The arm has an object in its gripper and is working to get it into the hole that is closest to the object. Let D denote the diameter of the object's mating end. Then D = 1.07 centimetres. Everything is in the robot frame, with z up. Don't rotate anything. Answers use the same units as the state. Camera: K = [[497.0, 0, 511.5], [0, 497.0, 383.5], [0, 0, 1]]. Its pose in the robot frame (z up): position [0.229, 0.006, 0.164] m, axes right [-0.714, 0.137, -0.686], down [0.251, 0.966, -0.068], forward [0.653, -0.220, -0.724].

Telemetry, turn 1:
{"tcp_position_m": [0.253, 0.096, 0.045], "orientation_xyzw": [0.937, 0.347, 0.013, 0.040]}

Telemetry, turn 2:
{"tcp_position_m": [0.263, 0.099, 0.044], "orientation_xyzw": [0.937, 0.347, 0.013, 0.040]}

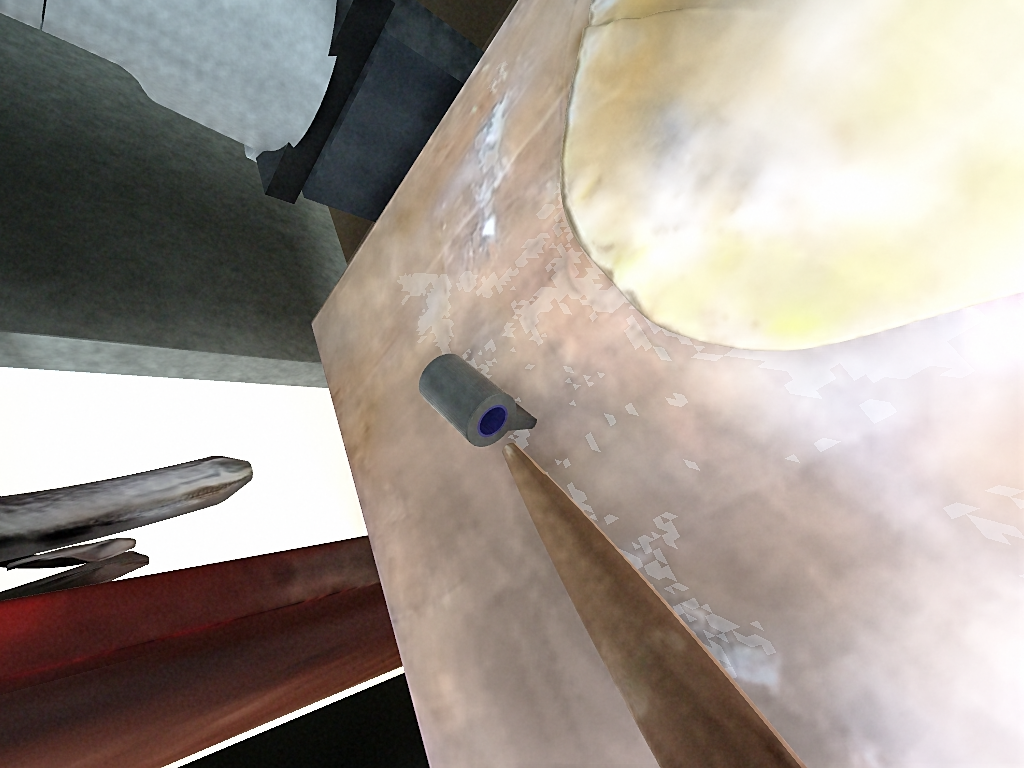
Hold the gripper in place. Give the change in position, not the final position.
[0.000, 0.000, 0.000]

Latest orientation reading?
[0.937, 0.347, 0.013, 0.040]
